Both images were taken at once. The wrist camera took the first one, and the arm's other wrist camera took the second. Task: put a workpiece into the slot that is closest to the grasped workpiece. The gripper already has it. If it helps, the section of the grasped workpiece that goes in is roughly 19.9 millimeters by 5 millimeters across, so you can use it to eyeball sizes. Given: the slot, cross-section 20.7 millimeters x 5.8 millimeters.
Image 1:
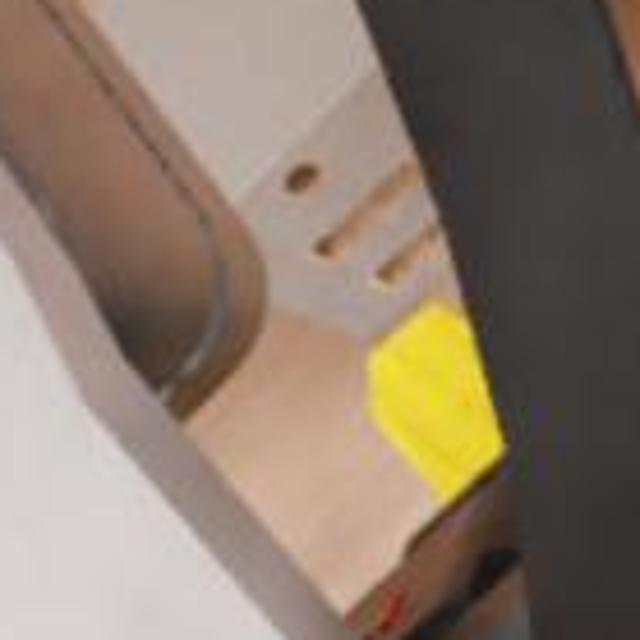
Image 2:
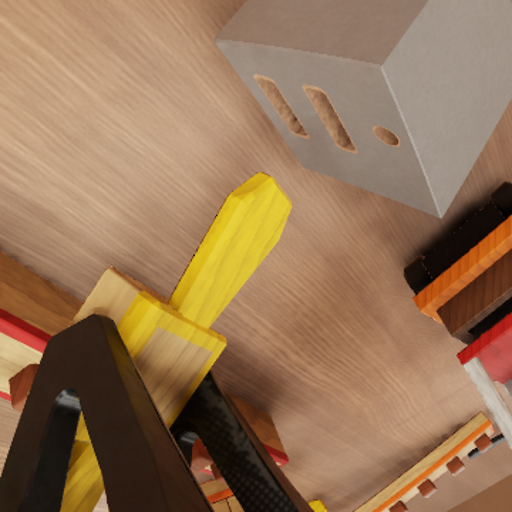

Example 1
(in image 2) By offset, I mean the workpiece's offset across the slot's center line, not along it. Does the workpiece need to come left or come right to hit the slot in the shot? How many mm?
Right, 1 mm
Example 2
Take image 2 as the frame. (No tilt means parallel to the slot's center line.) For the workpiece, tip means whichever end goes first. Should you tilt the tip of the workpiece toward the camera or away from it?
away
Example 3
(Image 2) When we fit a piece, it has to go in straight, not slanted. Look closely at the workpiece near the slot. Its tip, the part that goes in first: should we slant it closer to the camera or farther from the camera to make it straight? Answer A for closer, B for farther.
B
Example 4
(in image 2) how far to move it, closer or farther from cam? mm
farther, 4 mm
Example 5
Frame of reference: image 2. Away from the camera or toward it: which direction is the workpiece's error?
Toward the camera.
